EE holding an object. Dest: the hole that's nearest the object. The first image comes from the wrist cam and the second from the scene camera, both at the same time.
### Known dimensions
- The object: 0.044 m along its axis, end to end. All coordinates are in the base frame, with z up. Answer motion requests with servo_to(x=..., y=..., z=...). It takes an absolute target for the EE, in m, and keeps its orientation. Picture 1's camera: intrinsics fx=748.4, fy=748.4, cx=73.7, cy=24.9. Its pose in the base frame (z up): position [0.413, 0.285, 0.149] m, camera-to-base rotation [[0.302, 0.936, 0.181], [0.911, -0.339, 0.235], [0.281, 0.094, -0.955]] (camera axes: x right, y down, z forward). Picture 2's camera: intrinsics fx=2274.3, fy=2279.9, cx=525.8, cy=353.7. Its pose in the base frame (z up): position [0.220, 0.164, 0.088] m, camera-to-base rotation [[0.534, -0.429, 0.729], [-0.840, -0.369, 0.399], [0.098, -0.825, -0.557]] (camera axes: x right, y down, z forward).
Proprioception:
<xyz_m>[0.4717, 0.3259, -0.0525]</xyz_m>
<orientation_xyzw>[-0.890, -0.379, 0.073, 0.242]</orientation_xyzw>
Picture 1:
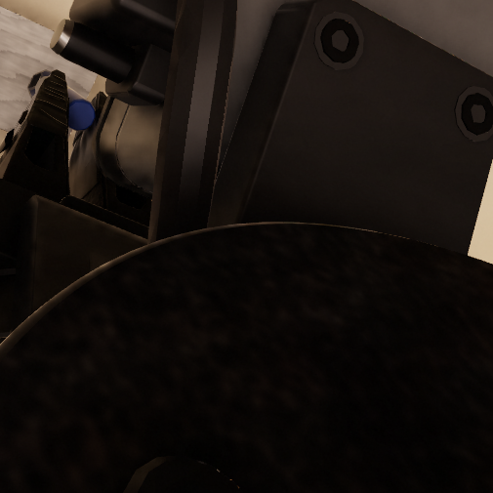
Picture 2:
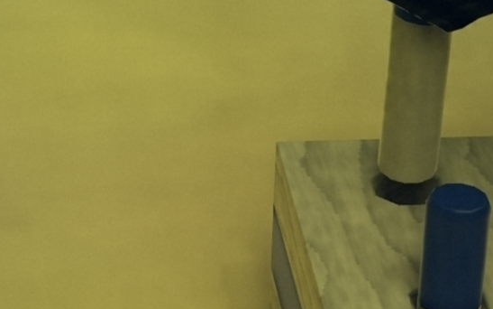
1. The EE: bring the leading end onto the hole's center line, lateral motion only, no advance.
servo_to(x=0.4716, y=0.3255, z=-0.0525)

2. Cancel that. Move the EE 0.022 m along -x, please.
servo_to(x=0.4497, y=0.3259, z=-0.0525)
